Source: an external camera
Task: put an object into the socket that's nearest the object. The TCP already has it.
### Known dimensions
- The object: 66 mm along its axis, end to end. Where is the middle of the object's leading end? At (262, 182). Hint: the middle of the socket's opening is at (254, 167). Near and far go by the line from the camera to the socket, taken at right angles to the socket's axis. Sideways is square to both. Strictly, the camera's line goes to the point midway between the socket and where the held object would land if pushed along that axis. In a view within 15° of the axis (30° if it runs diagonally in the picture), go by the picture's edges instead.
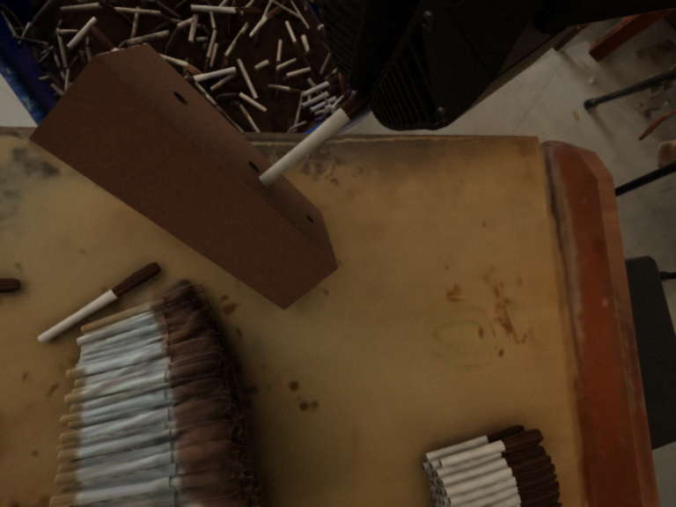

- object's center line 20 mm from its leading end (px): (303, 148)
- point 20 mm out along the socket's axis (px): (290, 133)
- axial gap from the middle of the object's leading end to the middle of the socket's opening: 1.0 mm
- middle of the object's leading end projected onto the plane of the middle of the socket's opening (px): (260, 183)
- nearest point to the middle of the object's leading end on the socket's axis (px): (256, 165)
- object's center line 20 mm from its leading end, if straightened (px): (301, 146)
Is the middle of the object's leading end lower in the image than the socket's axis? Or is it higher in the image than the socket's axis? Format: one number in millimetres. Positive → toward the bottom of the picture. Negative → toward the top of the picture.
6.3
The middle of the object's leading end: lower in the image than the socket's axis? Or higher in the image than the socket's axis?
lower
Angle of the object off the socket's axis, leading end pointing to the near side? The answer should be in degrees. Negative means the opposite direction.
7
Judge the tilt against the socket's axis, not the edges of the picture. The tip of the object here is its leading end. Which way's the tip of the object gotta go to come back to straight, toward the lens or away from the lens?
Away
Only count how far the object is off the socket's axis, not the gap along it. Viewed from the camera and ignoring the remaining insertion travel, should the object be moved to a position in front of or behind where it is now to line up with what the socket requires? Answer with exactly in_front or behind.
behind
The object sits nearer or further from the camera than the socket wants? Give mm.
Nearer, 9.7 mm.
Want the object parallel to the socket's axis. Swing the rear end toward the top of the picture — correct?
yes
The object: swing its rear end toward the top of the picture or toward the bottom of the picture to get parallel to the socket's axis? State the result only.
up
